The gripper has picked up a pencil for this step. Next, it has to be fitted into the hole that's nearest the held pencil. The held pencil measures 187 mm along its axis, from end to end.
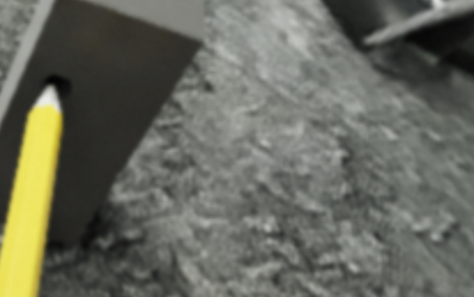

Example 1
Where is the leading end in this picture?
(51, 87)
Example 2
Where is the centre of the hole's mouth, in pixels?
(56, 87)
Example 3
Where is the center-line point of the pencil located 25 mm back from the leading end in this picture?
(37, 164)
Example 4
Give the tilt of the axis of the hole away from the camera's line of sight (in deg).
44.7°
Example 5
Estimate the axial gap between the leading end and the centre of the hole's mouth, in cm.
0.48 cm
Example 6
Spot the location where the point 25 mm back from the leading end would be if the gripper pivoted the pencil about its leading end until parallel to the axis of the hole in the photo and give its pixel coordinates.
(35, 172)
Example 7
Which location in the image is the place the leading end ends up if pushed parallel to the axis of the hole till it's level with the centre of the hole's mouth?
(54, 72)
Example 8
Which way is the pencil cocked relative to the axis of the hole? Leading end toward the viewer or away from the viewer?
away
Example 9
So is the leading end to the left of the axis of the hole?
yes
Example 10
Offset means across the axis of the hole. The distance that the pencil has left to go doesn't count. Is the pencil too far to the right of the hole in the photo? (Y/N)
N
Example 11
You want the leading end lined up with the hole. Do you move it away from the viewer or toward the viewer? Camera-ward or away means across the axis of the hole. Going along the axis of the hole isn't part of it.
away
